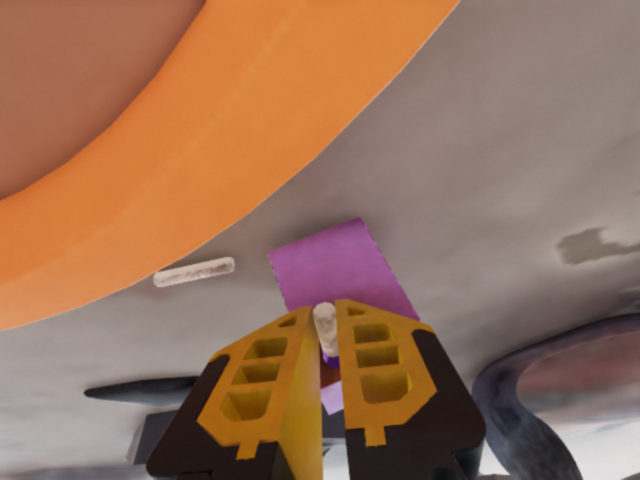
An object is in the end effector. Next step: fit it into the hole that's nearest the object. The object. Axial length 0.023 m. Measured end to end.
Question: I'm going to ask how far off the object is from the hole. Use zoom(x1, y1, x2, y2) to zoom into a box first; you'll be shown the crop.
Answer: zoom(300, 310, 400, 410)
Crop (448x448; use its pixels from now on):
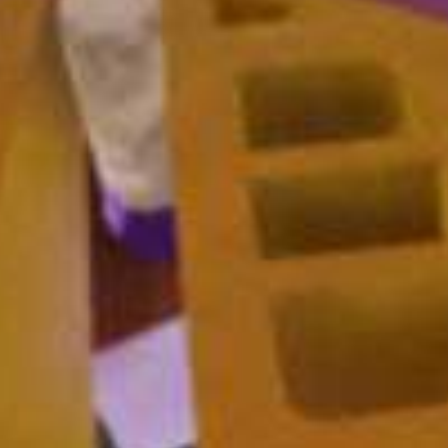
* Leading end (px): (150, 175)
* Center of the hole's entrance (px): (174, 187)
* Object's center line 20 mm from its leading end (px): (114, 24)
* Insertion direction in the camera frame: [0.13, 0.58, 0.81]
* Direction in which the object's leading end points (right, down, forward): [0.16, 0.74, 0.66]
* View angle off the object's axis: 33.5 degrees
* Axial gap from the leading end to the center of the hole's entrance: 2.2 mm
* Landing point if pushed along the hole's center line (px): (153, 184)
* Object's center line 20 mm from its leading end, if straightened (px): (120, 76)

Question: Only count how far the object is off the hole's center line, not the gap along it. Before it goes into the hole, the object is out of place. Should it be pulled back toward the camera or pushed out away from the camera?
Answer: Pulled back

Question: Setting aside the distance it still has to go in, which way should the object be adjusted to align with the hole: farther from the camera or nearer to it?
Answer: Nearer

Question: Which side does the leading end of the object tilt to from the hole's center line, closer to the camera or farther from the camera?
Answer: Closer

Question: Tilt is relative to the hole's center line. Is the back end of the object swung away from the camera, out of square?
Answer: Yes
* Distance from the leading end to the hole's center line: 1.8 mm
